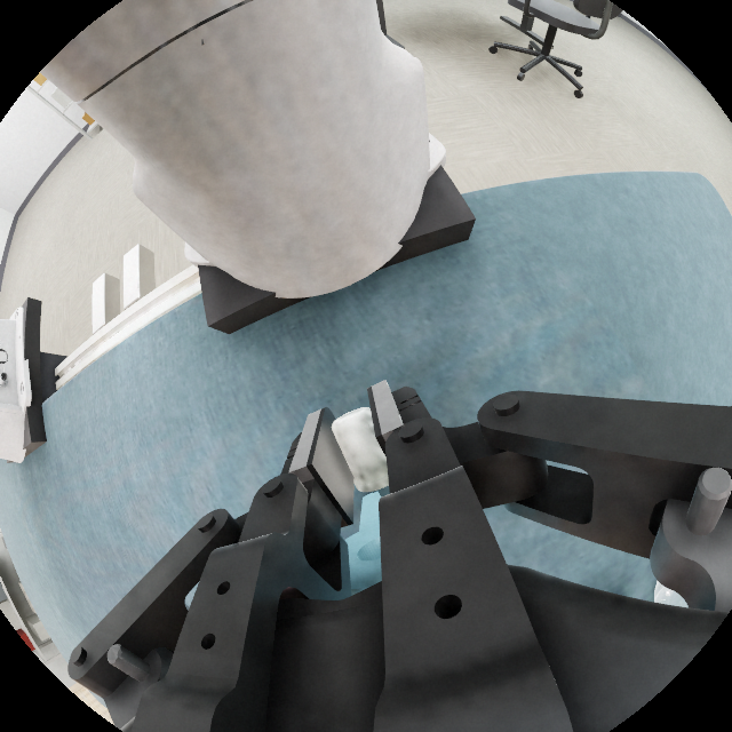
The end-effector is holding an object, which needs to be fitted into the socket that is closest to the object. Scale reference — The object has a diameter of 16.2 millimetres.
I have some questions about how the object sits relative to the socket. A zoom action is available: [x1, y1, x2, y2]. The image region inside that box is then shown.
[290, 340, 530, 580]
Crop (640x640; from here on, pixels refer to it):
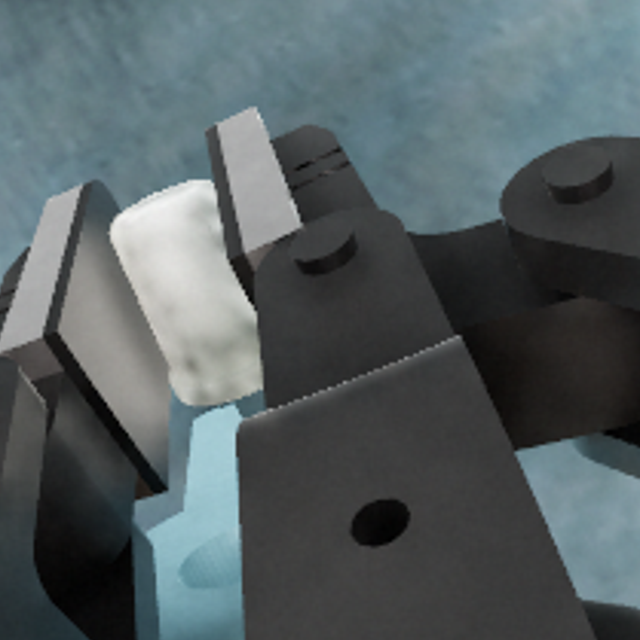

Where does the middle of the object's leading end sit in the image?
(239, 369)

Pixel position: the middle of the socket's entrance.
(240, 550)

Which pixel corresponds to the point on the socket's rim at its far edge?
(232, 527)

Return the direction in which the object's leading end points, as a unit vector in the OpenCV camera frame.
[0.41, 0.91, 0.04]

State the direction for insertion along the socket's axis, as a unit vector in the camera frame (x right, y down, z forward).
[0.40, 0.90, -0.14]

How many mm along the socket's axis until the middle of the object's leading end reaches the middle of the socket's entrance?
23.5 mm

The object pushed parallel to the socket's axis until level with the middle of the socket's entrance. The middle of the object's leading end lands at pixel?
(314, 528)

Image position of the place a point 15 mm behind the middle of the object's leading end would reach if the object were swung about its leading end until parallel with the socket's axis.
(189, 257)

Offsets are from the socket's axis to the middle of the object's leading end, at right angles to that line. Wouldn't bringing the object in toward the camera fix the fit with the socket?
No

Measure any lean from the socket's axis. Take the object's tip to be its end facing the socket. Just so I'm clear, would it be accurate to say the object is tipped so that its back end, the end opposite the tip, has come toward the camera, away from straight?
Yes

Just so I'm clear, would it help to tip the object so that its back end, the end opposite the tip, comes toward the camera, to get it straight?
No

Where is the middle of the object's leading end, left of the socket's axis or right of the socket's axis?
right
